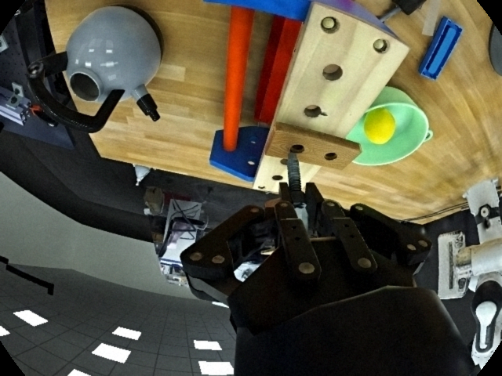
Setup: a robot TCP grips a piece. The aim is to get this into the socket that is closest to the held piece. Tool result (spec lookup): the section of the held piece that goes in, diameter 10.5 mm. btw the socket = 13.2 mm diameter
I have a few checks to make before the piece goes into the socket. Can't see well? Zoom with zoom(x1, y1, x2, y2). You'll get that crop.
zoom(250, 140, 350, 240)
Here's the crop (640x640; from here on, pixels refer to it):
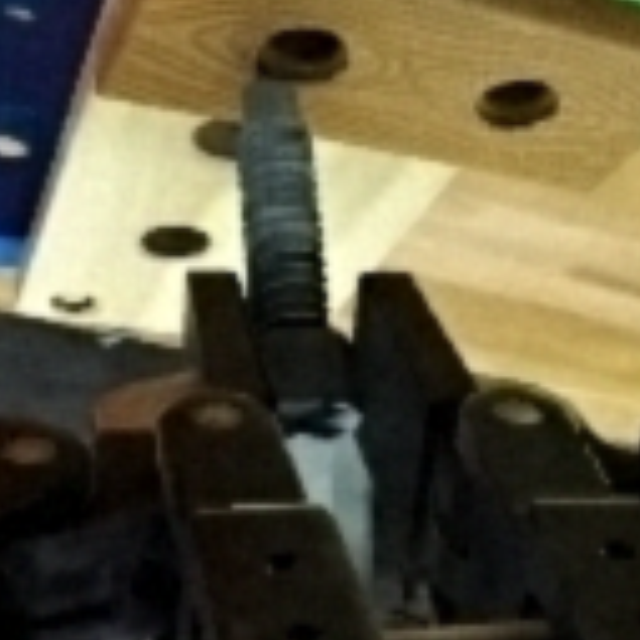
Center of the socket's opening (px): (302, 57)
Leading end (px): (268, 92)
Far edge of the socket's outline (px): (303, 83)
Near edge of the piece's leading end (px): (267, 75)
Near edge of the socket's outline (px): (302, 30)
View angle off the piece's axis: 55 deg
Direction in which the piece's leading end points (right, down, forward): [0.02, -0.90, 0.44]
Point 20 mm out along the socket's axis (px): (308, 176)
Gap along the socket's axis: 2 mm
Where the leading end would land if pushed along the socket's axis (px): (268, 81)
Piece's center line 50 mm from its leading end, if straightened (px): (274, 412)
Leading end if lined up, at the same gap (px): (303, 68)

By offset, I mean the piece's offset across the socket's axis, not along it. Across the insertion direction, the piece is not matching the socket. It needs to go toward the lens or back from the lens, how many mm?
Toward the lens, 6 mm.

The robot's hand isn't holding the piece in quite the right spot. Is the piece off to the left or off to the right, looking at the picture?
It's off to the left.

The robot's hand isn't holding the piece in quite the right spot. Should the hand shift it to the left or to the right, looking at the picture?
It should shift it to the right.
